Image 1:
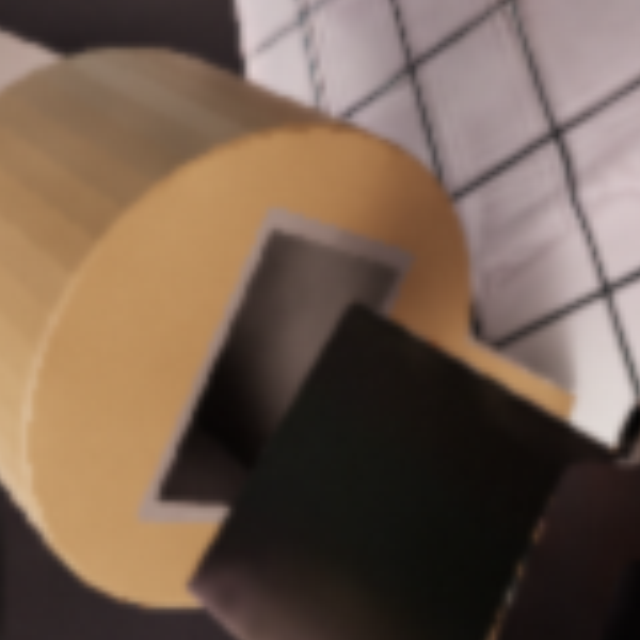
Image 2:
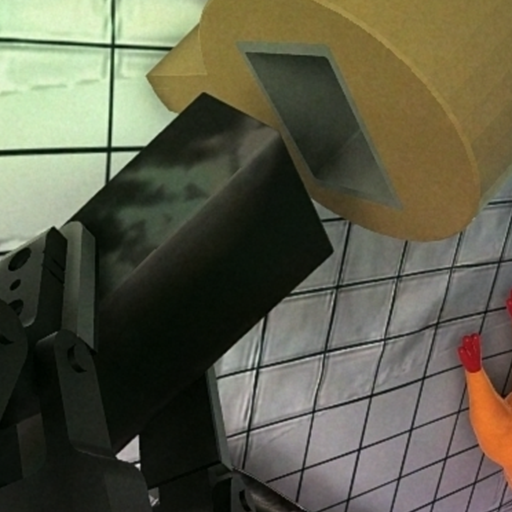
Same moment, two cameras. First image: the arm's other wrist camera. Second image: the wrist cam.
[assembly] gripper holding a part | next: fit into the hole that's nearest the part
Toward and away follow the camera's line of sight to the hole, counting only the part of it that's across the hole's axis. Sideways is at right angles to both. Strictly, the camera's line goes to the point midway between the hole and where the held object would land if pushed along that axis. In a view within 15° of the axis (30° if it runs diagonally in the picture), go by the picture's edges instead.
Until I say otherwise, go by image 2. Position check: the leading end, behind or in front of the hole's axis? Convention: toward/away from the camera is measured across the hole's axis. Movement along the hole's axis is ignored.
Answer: in front
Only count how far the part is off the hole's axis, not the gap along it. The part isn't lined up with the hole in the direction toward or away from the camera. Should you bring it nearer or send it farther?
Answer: Farther
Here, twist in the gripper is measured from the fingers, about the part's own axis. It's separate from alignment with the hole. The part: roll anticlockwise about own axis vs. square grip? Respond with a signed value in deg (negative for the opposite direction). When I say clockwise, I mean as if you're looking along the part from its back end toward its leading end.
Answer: -10
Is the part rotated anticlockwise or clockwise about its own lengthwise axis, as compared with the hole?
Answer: clockwise
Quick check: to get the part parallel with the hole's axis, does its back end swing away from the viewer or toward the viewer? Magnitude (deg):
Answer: toward, 5°
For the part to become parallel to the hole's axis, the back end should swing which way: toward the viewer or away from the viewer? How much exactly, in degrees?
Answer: toward, 5°
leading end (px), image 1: [323, 458]
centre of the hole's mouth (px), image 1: [283, 379]
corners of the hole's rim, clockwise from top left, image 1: [273, 225], [400, 268], [293, 510], [153, 501]
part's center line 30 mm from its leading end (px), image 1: [466, 559]
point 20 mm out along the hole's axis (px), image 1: [353, 431]
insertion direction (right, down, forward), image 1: [-0.65, -0.35, 0.67]
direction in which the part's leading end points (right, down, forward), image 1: [-0.72, -0.36, 0.59]
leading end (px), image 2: [273, 173]
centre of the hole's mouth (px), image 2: [319, 126]
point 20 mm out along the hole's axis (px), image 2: [271, 178]
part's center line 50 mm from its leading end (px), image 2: [132, 305]
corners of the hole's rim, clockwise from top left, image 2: [243, 51], [326, 56], [395, 201], [314, 178]
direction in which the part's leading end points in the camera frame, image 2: [0.73, -0.68, 0.01]
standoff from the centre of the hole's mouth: 0.0212 m
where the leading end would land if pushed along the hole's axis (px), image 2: [327, 116]
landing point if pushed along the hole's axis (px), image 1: [250, 399]
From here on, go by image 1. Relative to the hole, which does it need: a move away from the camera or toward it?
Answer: away
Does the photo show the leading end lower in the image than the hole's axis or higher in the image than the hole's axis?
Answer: lower
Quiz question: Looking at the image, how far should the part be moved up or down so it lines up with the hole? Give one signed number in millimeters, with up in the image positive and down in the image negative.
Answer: +6.1 mm
